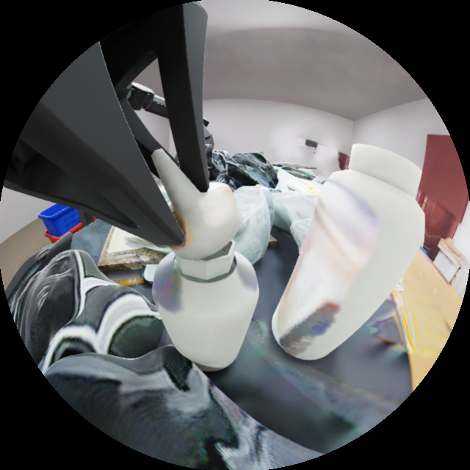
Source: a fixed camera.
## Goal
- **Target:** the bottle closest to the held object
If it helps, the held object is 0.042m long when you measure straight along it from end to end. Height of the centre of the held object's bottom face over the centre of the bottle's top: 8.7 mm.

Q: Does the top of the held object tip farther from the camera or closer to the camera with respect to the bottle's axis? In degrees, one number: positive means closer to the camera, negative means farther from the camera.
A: 14
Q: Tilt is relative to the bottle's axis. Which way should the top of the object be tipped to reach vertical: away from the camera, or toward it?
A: away
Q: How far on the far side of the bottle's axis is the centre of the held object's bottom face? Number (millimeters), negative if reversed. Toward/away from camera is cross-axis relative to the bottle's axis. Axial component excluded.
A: -0.2
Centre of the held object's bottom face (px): (205, 227)
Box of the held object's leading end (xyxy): [173, 201, 242, 260]
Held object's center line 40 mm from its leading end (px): (157, 153)
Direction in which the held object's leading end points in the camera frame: [0.34, 0.63, 0.70]
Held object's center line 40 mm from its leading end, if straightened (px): (208, 139)
